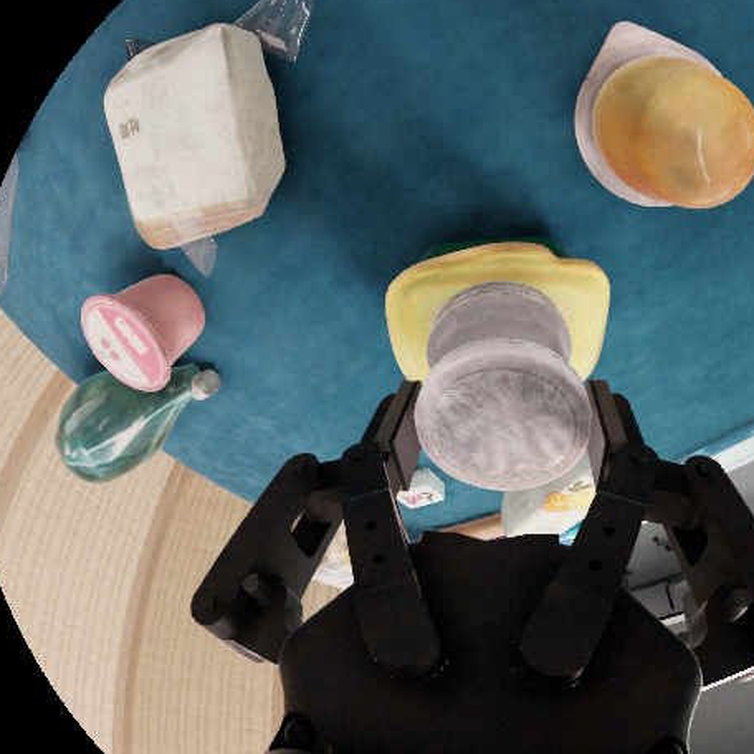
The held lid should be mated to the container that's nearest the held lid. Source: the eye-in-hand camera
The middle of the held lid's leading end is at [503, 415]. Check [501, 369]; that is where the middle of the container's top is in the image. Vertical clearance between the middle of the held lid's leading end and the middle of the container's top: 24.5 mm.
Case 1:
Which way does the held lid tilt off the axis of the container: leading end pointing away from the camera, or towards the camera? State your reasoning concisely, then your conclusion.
If it were straight, the held lid would be seen about 51° from end-on
It's seen about 37° from end-on
Its tail end leans 51 - 37 = 14° towards the camera, so its leading end points away from the camera
Final answer: Away

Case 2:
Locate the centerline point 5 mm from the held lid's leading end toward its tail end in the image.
[503, 423]

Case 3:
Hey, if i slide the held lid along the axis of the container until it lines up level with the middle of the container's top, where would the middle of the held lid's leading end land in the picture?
[499, 368]

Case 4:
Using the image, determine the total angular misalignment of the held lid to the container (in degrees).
15°

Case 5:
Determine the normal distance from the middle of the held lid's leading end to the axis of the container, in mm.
1.0 mm
